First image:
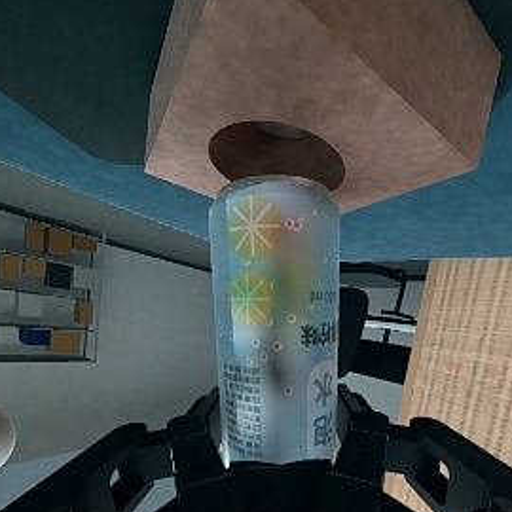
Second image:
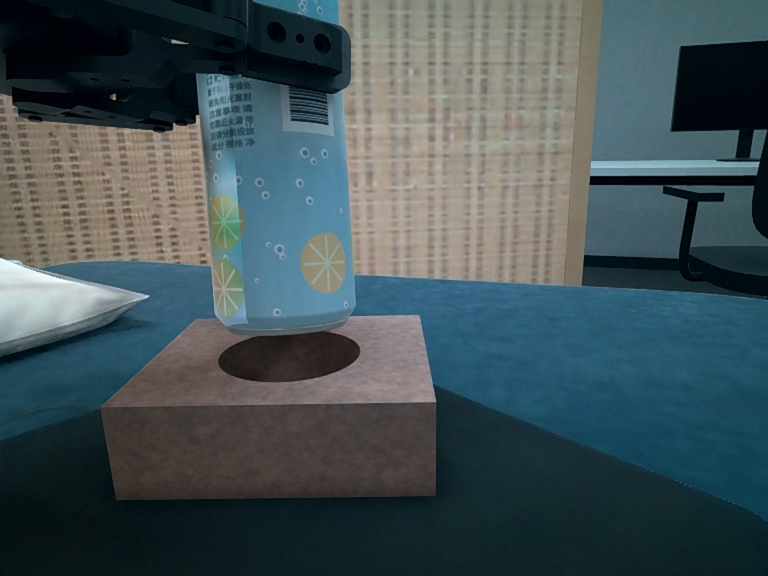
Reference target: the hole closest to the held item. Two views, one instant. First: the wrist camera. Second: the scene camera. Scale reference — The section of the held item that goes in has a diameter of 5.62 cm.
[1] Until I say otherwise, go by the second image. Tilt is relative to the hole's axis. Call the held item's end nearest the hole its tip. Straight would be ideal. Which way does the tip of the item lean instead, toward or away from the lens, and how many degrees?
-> Toward the lens, 10.2°
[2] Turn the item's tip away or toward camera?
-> away
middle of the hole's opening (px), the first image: (276, 169)
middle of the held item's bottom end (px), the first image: (273, 198)
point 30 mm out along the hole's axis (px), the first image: (266, 242)
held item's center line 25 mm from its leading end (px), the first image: (274, 259)
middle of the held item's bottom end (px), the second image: (288, 326)
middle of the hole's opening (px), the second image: (290, 353)
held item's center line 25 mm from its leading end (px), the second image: (284, 264)
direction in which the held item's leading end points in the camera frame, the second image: [0.04, 1.00, 0.08]
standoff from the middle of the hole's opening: 11.7 mm
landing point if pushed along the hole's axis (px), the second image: (289, 352)
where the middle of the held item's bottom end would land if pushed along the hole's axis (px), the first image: (278, 169)
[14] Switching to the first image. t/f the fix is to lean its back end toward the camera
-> true
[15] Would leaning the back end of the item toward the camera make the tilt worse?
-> No
